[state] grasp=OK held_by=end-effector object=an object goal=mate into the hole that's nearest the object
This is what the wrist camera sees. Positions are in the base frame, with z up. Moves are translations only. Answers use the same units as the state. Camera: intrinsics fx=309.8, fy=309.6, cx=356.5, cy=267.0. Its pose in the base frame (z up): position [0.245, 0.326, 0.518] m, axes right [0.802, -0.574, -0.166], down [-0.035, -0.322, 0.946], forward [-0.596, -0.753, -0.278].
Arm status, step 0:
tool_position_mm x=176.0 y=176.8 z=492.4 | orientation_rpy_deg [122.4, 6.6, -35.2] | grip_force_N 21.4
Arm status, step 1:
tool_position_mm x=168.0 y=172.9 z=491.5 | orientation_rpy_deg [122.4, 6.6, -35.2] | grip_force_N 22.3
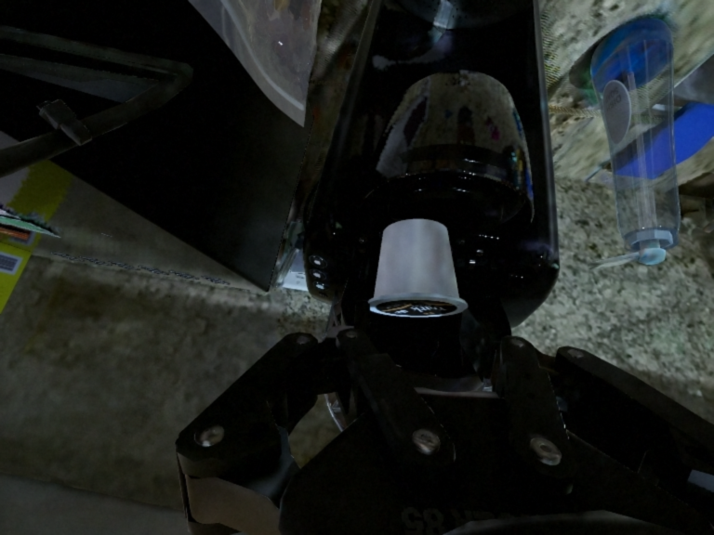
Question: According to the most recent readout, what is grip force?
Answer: 22.3 N
